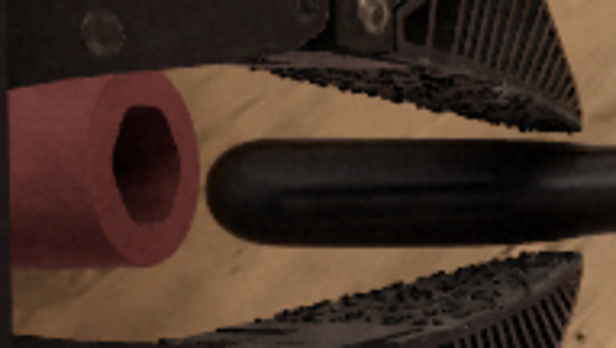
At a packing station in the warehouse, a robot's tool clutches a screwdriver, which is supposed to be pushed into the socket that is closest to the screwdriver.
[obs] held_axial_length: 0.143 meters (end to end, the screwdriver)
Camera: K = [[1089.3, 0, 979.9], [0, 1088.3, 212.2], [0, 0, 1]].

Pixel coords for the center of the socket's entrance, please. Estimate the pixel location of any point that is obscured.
x=148, y=165
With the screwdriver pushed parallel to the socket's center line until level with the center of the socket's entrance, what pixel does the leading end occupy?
x=121, y=192
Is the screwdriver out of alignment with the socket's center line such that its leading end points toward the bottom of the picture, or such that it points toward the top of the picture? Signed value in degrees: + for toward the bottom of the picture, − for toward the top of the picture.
-1
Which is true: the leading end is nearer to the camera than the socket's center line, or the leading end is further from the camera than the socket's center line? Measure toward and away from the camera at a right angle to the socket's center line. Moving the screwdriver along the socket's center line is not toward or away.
nearer
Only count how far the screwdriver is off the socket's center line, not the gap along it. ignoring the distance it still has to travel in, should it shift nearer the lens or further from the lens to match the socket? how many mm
further from the lens, 8 mm
